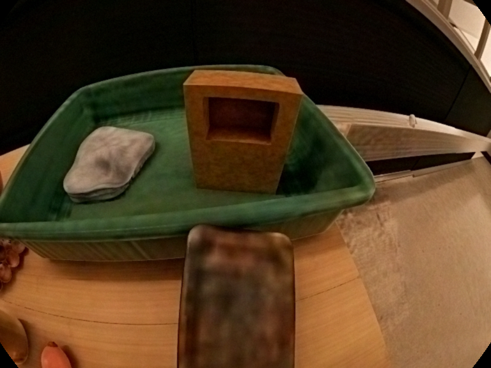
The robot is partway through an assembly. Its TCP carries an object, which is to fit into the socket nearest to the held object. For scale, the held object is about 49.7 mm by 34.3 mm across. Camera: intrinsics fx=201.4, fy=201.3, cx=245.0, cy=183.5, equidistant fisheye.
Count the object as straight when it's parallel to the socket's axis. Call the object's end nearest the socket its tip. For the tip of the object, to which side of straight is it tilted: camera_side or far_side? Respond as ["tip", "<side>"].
["tip", "camera_side"]
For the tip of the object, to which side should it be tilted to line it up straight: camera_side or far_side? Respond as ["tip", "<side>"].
["tip", "far_side"]
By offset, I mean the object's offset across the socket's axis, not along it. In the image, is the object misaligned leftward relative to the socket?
No
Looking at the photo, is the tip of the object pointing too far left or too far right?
It's pointing too far left.
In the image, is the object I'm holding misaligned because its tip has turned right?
No
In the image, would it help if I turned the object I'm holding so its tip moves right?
Yes
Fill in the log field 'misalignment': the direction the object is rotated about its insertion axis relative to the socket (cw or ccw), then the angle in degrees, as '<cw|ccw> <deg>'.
cw 12.1
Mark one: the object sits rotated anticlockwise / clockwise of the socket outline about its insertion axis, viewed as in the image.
clockwise
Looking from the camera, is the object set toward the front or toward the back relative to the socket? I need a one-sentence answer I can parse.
It is set toward the back.
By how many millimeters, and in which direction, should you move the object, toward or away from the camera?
21.1 mm toward the camera
